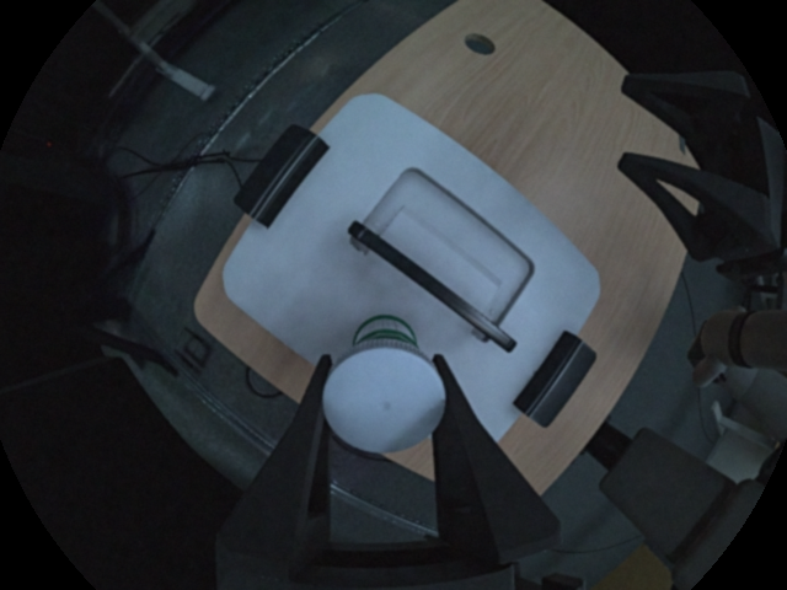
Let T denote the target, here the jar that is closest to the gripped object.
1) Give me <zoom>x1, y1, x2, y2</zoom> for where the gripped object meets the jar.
<zoom>270, 270, 470, 470</zoom>
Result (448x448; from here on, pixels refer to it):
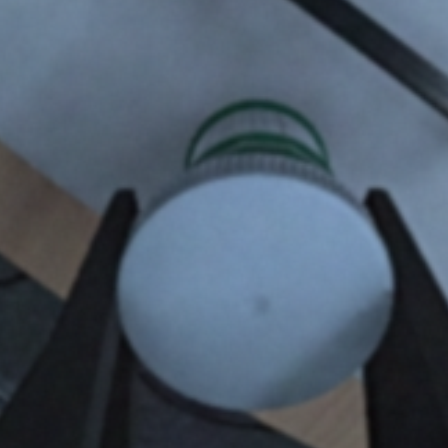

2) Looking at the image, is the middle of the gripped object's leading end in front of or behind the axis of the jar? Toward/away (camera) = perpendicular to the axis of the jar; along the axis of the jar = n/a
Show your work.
Leading end at (254, 277), jar at (261, 231)
Gap along the axis ≈ 28.2 mm
Pushed straight on, it lands at (252, 219)
Its miss has a component of 12.2 px toward the viewer
Scale that way ≈ 4.69 px/mm
Offset = 12.2 / 4.69 = 2.6 mm
So: In front

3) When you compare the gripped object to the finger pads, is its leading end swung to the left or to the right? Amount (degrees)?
1° right

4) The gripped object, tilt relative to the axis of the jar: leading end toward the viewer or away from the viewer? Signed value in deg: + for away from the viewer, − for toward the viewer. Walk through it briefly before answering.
Leading end at (254, 277)
10 mm back along its center line: (256, 308)
If it were straight, that would be at (255, 305)
The difference has a component of 3.5 px away from the viewer
At about 6.13 px/mm, that's 3.5 / 6.13 = 0.6 mm
Its tail end leans asin(0.6 / 10) = 3° that way, so its leading end points toward the viewer
So: -3

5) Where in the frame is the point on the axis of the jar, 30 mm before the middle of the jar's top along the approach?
(265, 296)

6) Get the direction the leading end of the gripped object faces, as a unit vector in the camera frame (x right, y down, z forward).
[-0.06, -0.13, 0.99]
